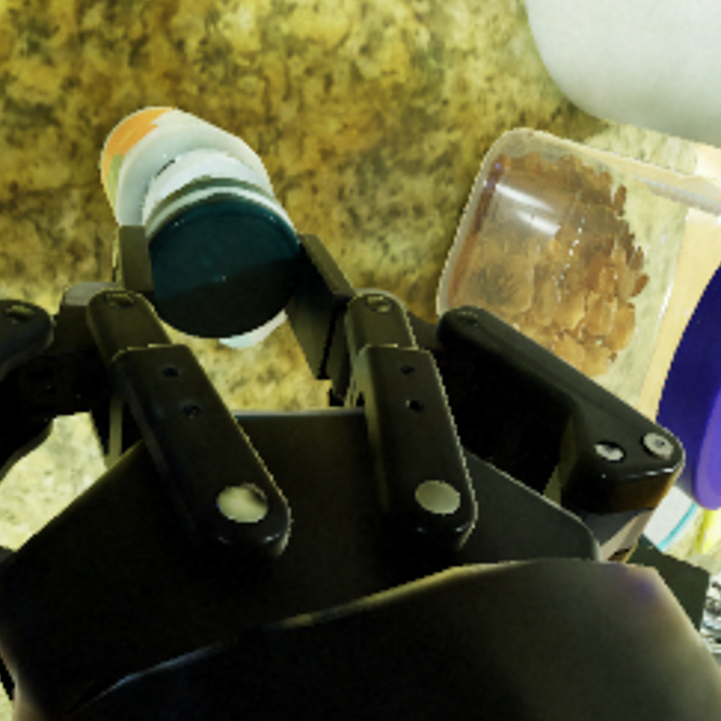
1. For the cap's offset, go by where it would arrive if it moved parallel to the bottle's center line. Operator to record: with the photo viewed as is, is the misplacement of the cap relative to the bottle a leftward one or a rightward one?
Leftward
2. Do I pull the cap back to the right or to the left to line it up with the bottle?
right
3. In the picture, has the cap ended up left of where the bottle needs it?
Yes
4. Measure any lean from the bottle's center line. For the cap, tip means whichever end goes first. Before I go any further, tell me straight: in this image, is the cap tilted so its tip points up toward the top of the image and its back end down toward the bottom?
Yes
